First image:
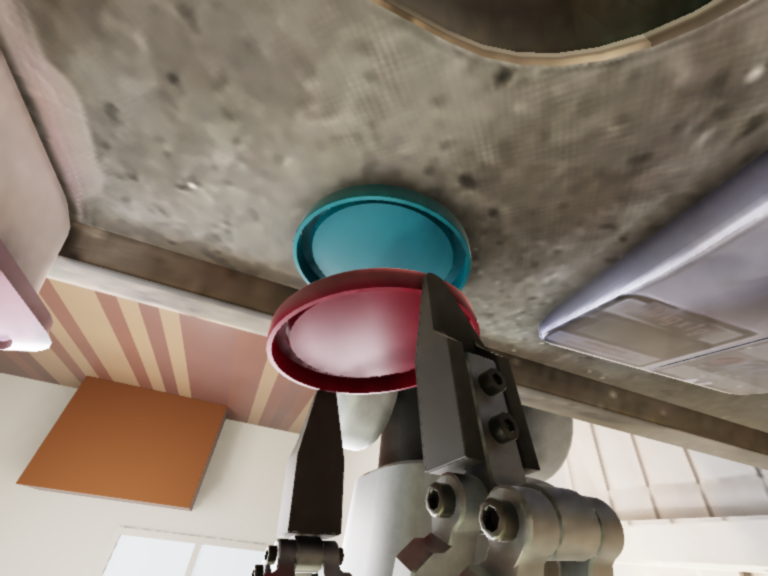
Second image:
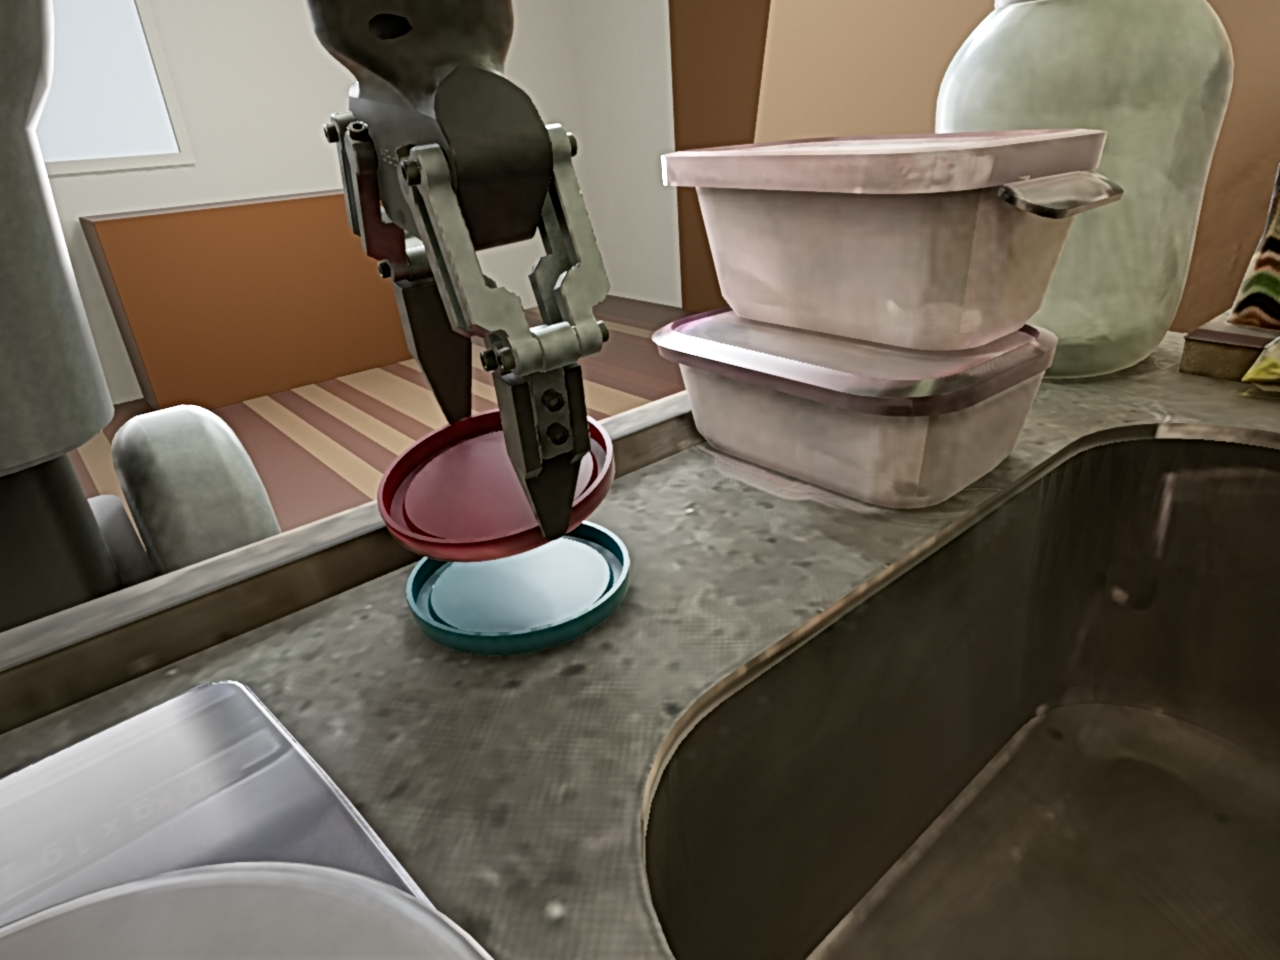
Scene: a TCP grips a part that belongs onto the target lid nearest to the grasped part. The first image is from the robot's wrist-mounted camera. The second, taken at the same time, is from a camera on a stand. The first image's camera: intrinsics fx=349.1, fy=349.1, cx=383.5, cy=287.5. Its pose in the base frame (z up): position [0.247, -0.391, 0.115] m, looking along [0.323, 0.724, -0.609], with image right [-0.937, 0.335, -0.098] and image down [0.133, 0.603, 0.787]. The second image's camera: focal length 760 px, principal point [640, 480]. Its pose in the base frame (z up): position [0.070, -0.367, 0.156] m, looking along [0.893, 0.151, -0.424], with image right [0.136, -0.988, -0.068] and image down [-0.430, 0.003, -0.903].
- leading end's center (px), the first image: [373, 333]
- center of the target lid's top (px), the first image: [380, 268]
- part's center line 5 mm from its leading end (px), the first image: [374, 344]
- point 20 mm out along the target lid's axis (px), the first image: [375, 303]
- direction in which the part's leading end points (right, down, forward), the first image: [-0.09, -0.78, 0.62]
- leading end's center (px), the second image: [501, 486]
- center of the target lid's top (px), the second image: [519, 568]
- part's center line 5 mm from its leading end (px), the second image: [498, 475]
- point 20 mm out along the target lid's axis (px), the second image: [511, 520]
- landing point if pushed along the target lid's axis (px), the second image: [514, 568]
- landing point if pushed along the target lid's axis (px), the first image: [382, 270]
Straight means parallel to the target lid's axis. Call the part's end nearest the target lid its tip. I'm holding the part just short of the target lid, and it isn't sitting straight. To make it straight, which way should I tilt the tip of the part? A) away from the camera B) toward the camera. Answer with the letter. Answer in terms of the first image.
B
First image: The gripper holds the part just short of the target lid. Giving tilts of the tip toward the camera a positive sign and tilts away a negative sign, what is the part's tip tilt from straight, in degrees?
-2°
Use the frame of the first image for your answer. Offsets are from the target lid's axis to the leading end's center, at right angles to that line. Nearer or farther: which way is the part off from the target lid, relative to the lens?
Farther
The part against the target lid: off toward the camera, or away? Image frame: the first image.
away
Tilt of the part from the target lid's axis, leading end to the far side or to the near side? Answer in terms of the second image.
far side
